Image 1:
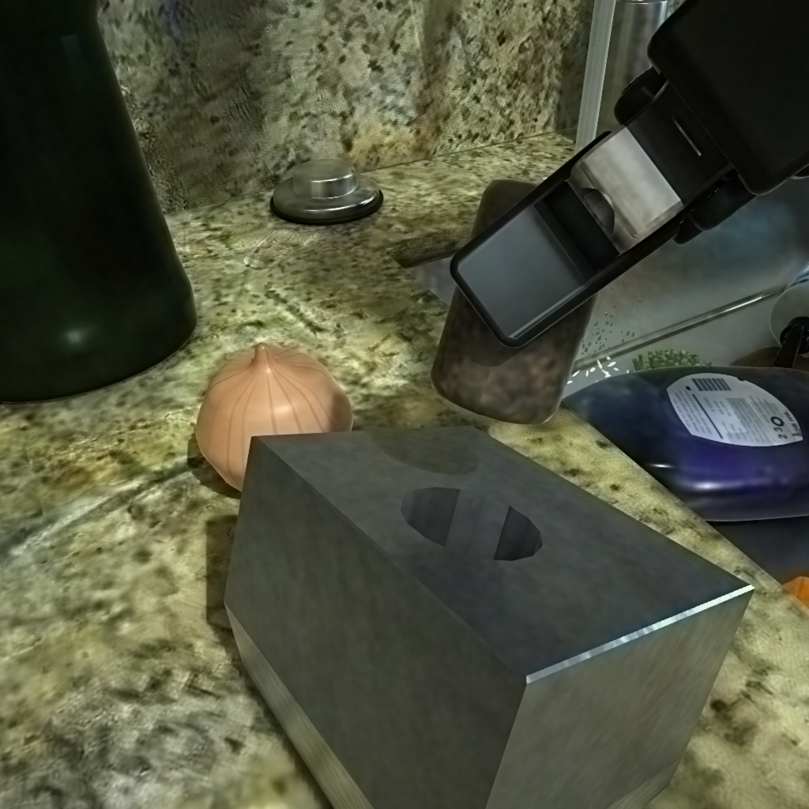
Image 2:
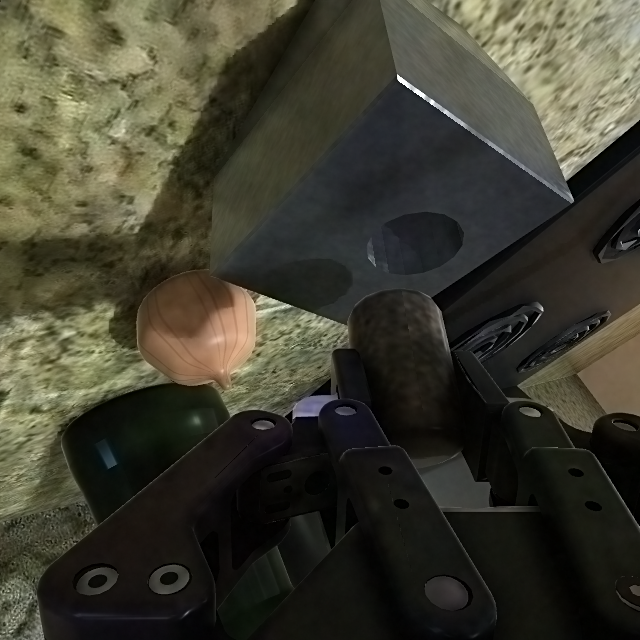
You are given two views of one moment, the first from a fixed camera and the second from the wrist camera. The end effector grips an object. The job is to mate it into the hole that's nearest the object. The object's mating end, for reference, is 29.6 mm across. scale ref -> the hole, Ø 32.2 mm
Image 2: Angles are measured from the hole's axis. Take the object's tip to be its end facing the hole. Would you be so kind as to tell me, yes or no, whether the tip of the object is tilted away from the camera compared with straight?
Yes
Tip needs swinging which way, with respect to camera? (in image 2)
Toward the camera.
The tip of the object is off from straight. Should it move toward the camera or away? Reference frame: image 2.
toward
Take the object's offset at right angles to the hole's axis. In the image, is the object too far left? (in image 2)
Yes
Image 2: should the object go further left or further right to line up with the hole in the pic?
further right
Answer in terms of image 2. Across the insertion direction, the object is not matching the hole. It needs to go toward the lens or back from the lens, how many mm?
Toward the lens, 1 mm.
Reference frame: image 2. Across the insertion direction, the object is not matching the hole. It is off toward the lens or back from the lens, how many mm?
Back from the lens, 1 mm.
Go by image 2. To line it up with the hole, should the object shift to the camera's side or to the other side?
the camera's side
